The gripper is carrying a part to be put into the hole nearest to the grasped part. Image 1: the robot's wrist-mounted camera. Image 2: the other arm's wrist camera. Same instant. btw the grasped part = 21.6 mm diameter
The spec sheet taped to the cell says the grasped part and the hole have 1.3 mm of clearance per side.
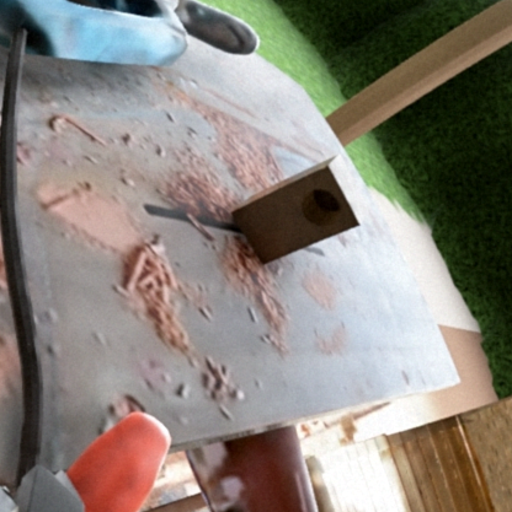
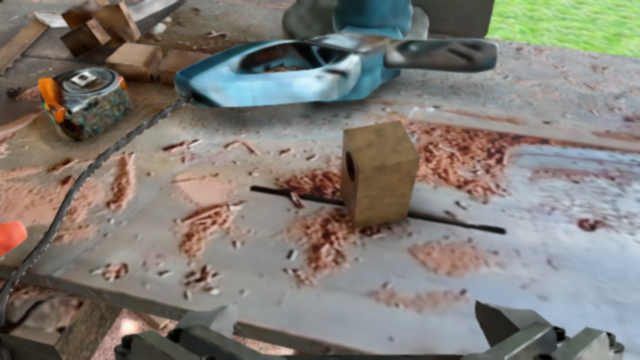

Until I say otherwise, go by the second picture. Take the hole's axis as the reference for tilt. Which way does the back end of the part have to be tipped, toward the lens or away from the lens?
Toward the lens
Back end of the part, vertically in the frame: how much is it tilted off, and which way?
14°, down
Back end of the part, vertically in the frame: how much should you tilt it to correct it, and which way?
14°, up
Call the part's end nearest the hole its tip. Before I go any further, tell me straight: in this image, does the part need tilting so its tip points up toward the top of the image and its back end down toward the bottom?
No
